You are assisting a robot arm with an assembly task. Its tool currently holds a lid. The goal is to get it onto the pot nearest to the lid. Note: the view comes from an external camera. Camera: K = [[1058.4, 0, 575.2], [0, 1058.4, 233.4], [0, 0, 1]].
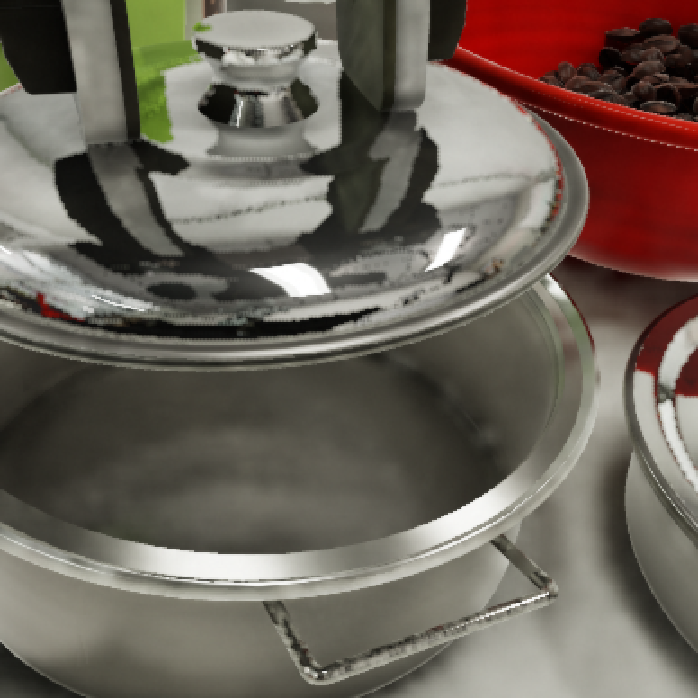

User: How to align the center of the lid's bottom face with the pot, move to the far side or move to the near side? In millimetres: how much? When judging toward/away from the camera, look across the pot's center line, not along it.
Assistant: near side, 7 mm
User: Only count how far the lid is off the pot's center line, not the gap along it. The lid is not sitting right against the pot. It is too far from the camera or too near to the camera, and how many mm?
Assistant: Too far from the camera, by 7 mm.
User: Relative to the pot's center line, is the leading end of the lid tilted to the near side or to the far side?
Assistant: near side
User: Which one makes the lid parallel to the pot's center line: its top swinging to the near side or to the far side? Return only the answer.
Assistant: near side
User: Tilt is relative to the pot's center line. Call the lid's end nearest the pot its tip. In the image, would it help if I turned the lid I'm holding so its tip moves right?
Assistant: No
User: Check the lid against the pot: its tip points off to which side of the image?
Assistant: Right
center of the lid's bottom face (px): (263, 178)
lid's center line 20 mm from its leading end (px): (256, 47)
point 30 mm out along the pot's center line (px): (285, 144)
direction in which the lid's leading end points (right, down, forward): [-0.10, 0.87, 0.49]
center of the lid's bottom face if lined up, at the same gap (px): (280, 204)
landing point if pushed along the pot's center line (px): (255, 293)
